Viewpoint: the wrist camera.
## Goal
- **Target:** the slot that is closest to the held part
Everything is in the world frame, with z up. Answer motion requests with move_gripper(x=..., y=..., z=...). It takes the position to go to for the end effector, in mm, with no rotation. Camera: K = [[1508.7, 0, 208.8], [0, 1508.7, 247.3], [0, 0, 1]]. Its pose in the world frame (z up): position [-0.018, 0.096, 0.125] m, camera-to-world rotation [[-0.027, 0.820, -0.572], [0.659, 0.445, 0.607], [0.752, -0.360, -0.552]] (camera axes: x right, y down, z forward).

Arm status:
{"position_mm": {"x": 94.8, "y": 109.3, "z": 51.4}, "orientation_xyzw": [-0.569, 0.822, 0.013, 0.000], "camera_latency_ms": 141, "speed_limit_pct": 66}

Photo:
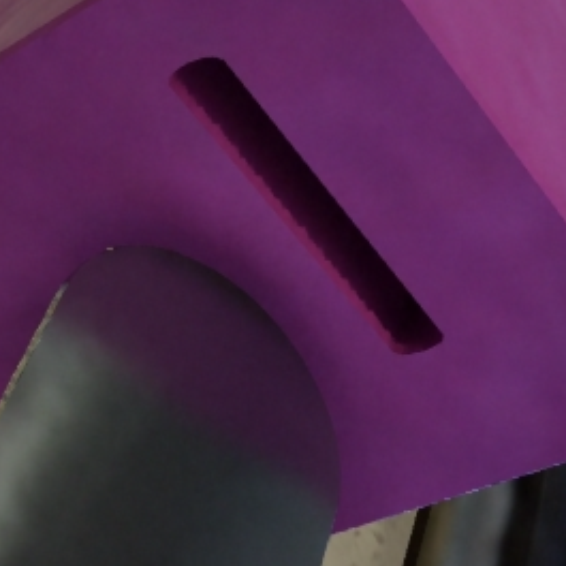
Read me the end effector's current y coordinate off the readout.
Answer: 109.3 mm
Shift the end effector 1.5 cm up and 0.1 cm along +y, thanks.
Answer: move_gripper(x=94.8, y=110.3, z=66.4)
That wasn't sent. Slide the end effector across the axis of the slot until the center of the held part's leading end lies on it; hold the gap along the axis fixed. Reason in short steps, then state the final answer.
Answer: Now at {"x": 94.8, "y": 109.3, "z": 51.4}
Move by {"x": -0.5, "y": -1.5, "z": 6.5}
x: 94.8 - 0.5 = 94.3
y: 109.3 - 1.5 = 107.8
z: 51.4 + 6.5 = 57.9
Answer: move_gripper(x=94.3, y=107.8, z=57.9)
